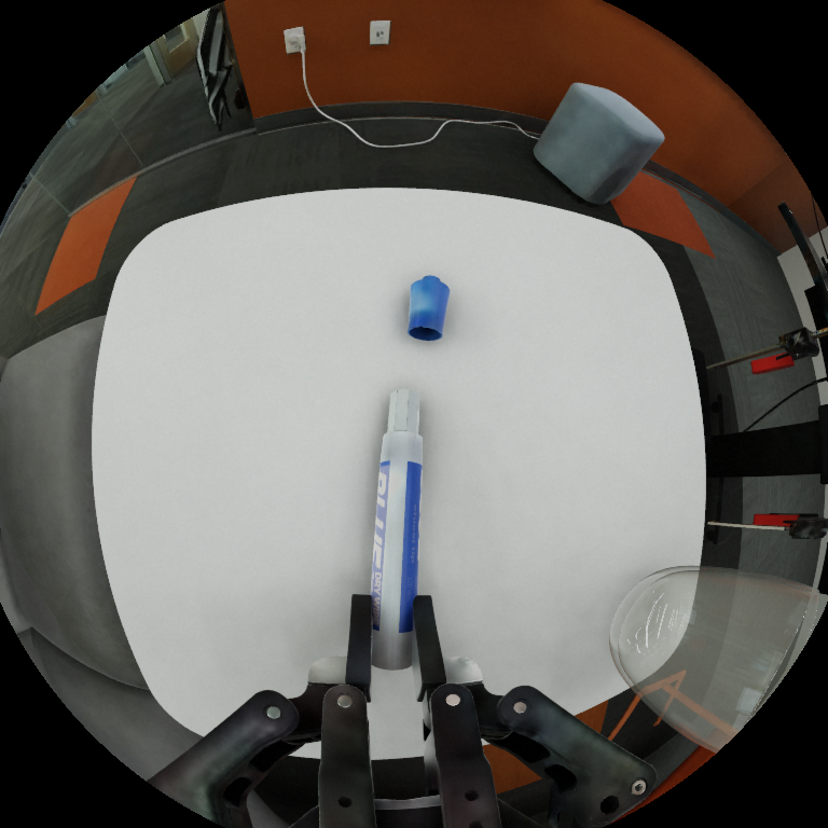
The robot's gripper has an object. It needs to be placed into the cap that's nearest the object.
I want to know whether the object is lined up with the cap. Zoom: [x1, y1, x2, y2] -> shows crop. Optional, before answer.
[290, 260, 540, 510]
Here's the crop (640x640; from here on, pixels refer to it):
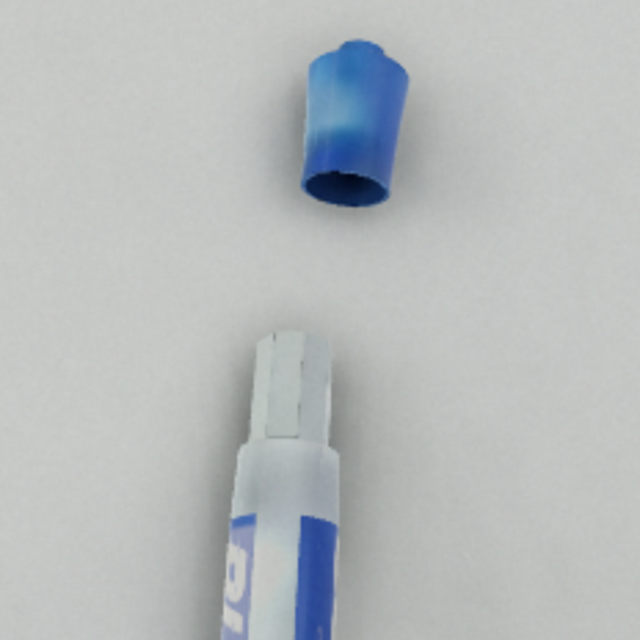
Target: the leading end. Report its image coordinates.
(295, 348)
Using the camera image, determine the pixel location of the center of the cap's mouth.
(345, 189)
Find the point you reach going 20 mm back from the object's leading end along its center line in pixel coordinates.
(288, 461)
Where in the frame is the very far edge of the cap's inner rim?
(342, 205)
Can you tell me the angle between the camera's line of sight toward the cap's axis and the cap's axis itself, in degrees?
67
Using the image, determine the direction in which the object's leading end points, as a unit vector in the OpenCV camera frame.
[0.05, -0.92, 0.38]
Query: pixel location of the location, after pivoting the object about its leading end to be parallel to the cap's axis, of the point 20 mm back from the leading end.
(280, 466)
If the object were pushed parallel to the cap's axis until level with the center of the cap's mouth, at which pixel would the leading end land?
(315, 193)
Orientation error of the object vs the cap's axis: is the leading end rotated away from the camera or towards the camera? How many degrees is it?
14° away
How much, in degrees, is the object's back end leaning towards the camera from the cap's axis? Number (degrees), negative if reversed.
14
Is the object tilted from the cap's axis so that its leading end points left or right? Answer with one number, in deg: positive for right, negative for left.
-3
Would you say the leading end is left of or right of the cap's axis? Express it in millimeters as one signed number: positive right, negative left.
-5.1
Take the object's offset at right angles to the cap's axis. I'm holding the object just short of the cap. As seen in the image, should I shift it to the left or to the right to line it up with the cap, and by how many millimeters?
To the right, 5.1 mm
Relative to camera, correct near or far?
Near
